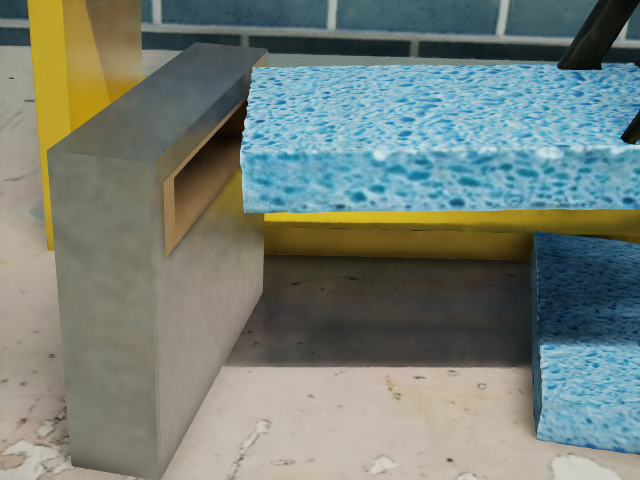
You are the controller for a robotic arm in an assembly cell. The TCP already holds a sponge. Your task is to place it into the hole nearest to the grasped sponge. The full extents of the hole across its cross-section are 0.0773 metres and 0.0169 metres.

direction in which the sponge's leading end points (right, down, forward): [-1.00, 0.01, -0.04]
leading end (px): [245, 131]
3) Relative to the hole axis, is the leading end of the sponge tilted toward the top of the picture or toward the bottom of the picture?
down
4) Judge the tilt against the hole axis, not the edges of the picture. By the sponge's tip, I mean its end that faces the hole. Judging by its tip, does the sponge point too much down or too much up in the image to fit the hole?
down
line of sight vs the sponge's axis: 88 degrees
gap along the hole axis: 0.86 cm
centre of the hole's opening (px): [220, 156]
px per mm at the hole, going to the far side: 1.0
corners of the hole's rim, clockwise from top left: [255, 89], [254, 141], [175, 240], [173, 176]
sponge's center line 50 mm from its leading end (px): [430, 129]
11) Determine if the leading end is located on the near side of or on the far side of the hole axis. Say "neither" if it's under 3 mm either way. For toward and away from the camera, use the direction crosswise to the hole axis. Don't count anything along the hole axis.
near side
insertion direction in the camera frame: [-0.98, -0.12, 0.16]
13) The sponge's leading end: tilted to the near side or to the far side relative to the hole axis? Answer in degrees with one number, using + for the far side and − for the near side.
-12
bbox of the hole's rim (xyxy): [173, 89, 255, 240]
